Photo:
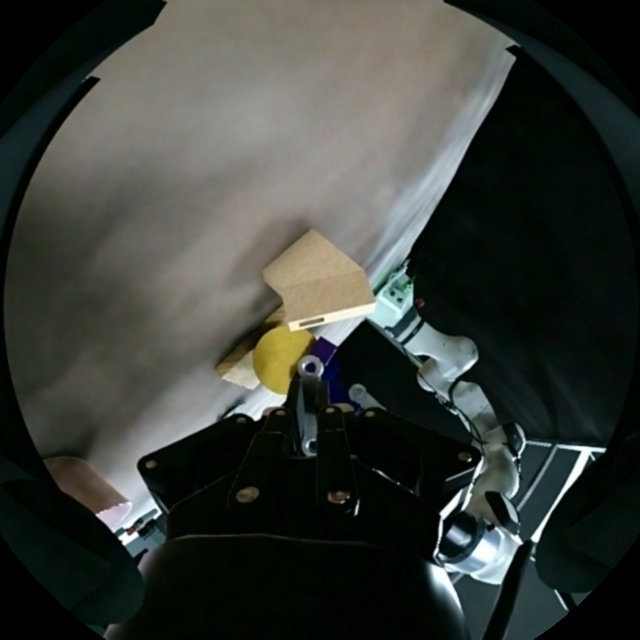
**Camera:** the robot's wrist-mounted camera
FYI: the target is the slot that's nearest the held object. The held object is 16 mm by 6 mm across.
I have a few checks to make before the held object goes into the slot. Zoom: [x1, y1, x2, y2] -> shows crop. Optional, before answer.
[230, 300, 400, 470]
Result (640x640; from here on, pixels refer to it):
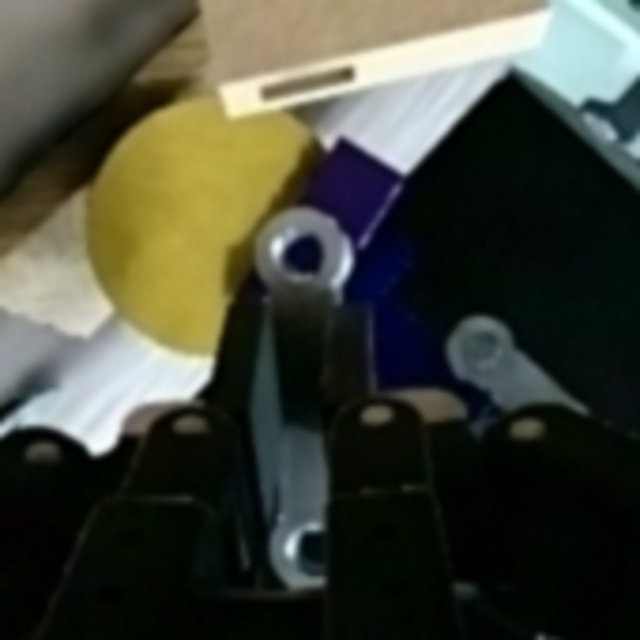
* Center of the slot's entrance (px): (307, 84)
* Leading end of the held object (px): (301, 209)
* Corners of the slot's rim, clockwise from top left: (258, 86), (355, 64), (355, 81), (261, 103)
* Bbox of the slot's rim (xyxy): [258, 64, 355, 103]
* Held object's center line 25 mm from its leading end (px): (307, 352)
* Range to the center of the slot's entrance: 17.7 cm
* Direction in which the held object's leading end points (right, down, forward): [-0.05, -0.96, 0.26]
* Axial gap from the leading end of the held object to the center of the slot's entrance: 20.3 mm
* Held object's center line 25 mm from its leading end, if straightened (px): (335, 347)
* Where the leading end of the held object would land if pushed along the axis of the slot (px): (276, 106)

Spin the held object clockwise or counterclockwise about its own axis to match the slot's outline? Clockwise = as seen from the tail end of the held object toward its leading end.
Clockwise

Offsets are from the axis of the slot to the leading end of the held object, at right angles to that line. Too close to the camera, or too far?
Too far.

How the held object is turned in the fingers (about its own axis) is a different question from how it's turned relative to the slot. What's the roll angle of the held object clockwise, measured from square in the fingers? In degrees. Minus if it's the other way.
-9.8

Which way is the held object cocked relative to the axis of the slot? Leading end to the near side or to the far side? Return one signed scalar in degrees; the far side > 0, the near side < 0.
-9.3

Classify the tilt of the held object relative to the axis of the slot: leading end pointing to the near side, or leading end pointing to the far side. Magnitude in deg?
Near side, 9.3 degrees

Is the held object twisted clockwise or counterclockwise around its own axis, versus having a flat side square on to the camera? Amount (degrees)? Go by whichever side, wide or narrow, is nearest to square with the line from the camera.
Counterclockwise, 13.2 degrees

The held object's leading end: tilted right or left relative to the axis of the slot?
Right

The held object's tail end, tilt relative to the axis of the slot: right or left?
Left
